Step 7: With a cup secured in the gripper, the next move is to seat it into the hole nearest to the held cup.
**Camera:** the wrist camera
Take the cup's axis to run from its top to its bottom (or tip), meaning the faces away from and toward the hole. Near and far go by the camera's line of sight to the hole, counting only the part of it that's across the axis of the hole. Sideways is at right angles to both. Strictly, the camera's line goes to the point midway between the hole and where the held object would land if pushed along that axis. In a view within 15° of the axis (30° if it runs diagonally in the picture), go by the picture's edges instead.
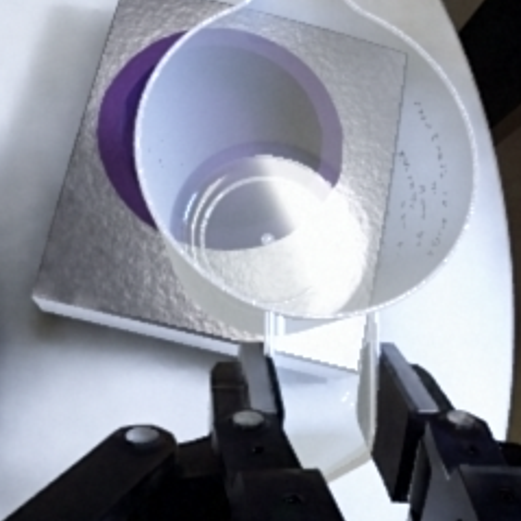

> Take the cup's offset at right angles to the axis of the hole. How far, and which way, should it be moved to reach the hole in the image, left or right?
30 mm left
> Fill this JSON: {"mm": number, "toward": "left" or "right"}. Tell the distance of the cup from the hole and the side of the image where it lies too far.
{"mm": 30, "toward": "right"}
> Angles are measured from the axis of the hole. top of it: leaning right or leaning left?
left
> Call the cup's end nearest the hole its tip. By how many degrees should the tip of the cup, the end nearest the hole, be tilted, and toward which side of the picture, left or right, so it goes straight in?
3° to the left
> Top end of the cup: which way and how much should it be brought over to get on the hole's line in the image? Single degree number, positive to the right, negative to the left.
3°
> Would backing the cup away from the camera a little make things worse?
No
